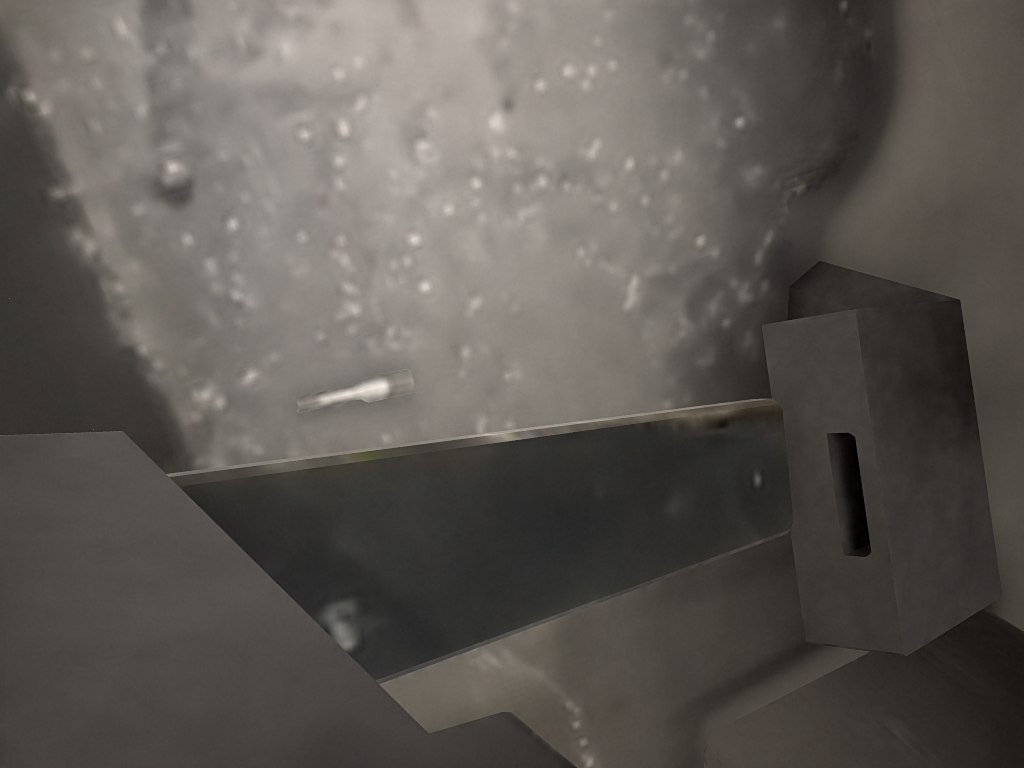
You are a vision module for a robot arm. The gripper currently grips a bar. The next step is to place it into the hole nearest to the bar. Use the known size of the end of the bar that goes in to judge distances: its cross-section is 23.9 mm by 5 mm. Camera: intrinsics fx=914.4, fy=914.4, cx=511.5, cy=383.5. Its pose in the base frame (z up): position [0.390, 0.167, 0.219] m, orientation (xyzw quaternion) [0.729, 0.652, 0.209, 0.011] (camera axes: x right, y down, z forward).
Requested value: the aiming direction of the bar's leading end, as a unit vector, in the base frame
[0.17, 0.90, -0.40]
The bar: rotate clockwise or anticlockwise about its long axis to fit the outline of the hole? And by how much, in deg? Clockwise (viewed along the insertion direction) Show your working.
Across its leading end, its midline runs from x=771, y=398 to x=785, y=527
Matched to the hole, that would run from x=769, y=398 to x=787, y=527
So it's rolled about 2° clockwise
Answer: Anticlockwise, 2°
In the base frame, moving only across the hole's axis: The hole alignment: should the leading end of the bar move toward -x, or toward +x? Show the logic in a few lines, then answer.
Move toward the bottom of the picture ≈ 9.2 mm, along [0.84, 0.09, 0.53]
Move away from the viewer ≈ 8.6 mm, along [0.52, -0.43, -0.74]
x: 9.2 × 0.84 + 8.6 × 0.52 = 12.2 mm
Answer: +x
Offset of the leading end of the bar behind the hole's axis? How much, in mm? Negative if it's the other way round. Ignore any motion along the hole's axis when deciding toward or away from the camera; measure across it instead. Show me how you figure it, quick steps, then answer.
Leading end at x=778, y=462, hole at x=849, y=494
Gap along the axis ≈ 31.6 mm
Pushed straight in, it lands at x=870, y=437
Its miss has a component of 40.0 px toward the viewer
Scale that way ≈ 4.64 px/mm
Offset = 40.0 / 4.64 = 8.6 mm
Answer: -8.6
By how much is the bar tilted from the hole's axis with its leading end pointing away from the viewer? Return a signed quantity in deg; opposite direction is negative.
0
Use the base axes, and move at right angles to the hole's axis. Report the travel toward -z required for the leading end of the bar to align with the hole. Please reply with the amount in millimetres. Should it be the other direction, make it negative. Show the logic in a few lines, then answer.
Move toward the bottom of the picture ≈ 9.2 mm, along [0.84, 0.09, 0.53]
Move away from the viewer ≈ 8.6 mm, along [0.52, -0.43, -0.74]
z: 9.2 × 0.53 + 8.6 × -0.74 = -1.5 mm
Answer: 1.5
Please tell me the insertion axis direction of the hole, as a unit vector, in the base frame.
[0.16, 0.90, -0.41]
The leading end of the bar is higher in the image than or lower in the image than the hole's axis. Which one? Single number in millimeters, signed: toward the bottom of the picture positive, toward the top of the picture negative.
-9.2
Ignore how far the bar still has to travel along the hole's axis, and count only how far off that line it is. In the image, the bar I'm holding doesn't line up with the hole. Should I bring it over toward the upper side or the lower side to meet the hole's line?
lower
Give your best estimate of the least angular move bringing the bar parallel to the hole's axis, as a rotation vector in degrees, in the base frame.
[0, 0, 1]
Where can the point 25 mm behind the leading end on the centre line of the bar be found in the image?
x=687, y=486
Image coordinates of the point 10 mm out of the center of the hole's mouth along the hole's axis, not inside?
x=822, y=503
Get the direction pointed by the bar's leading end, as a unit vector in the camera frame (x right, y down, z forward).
[0.75, -0.09, 0.65]
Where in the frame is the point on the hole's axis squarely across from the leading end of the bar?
x=757, y=526
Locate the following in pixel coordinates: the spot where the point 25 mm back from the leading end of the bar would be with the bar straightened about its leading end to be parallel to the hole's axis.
x=687, y=488
